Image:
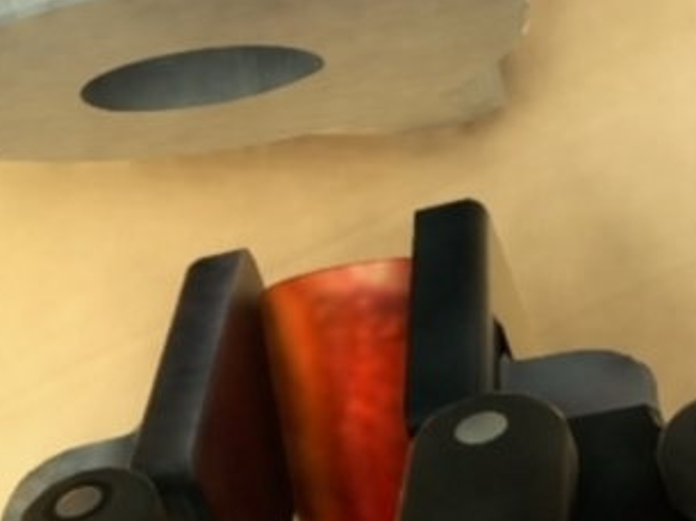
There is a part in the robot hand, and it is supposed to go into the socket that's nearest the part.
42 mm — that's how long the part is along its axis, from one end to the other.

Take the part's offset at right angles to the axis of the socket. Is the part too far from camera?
Yes
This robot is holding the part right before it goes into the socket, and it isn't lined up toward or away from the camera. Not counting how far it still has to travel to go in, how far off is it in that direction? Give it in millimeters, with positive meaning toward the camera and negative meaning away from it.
-5 mm
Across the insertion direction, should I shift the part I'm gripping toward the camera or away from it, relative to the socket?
I should shift it toward the camera.
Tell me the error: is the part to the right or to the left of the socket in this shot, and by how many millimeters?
To the right, 12 millimeters
